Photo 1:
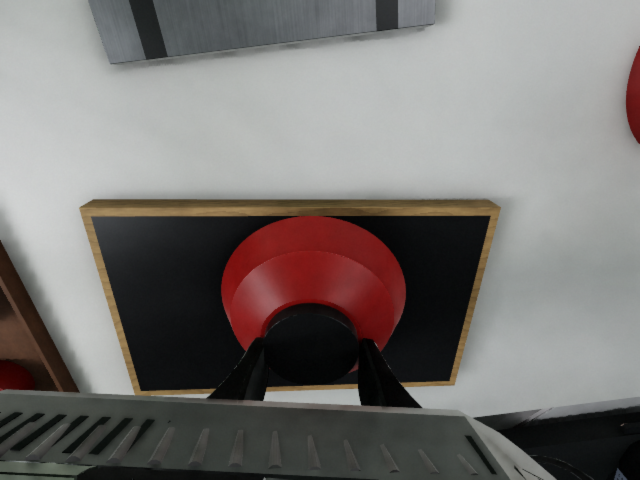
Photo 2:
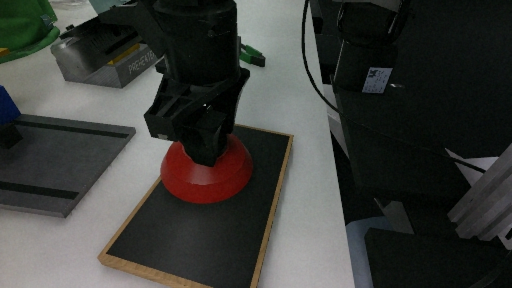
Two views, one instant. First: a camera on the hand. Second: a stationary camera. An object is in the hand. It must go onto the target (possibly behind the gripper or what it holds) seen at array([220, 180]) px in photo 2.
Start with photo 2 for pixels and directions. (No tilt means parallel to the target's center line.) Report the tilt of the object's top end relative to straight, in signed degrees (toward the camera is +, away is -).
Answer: +5°
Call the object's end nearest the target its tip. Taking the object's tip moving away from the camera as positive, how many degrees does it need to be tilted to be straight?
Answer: -5°
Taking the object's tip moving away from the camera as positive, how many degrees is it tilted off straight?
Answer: 5°
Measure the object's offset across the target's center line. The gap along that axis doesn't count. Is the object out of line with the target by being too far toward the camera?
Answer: No
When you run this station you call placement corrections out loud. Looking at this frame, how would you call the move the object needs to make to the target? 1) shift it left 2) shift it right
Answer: 2
